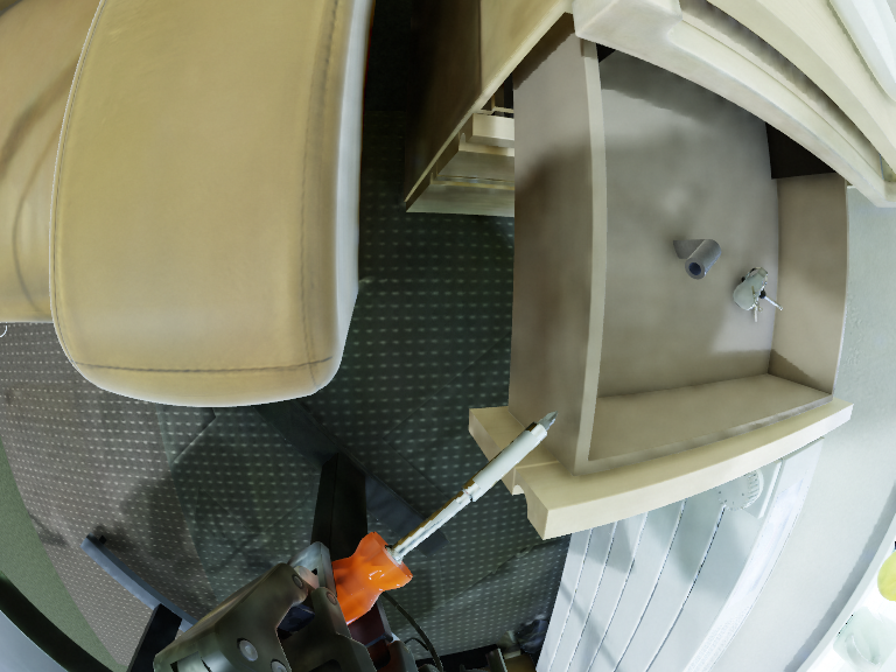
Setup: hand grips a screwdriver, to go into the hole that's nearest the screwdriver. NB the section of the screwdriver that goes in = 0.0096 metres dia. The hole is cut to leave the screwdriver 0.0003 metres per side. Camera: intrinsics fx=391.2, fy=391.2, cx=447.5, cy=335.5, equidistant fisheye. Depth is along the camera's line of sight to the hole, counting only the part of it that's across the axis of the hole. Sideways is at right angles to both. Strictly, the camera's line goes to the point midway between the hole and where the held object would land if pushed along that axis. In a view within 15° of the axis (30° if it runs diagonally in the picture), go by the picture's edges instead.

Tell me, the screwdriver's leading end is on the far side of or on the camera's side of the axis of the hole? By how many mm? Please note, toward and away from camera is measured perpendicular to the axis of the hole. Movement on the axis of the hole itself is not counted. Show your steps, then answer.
Leading end at (557, 411), hole at (694, 268)
Gap along the axis ≈ 154.7 mm
Pushed straight in, it lands at (696, 267)
Its miss has a component of 2.2 px towards the camera
Scale that way ≈ 1.06 px/mm
Offset = 2.2 / 1.06 = 2.1 mm
Answer: Camera's side, 2.1 mm

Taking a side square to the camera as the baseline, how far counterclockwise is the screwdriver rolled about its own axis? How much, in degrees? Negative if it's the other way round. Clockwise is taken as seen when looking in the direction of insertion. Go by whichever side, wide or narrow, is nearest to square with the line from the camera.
+16

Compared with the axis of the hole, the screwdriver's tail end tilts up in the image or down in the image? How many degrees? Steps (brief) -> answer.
Leading end at (557, 411)
50 mm back along its center line: (483, 480)
If it were straight, that would be at (482, 478)
The difference has a component of 2.7 px down in the image
At about 2.14 px/mm, that's 2.7 / 2.14 = 1.3 mm
Its tail end leans asin(1.3 / 50) = 1° that way, so its leading end points up in the image
Answer: Down, 1°
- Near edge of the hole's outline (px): (698, 264)
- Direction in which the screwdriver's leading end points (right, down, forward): [0.76, -0.57, 0.31]
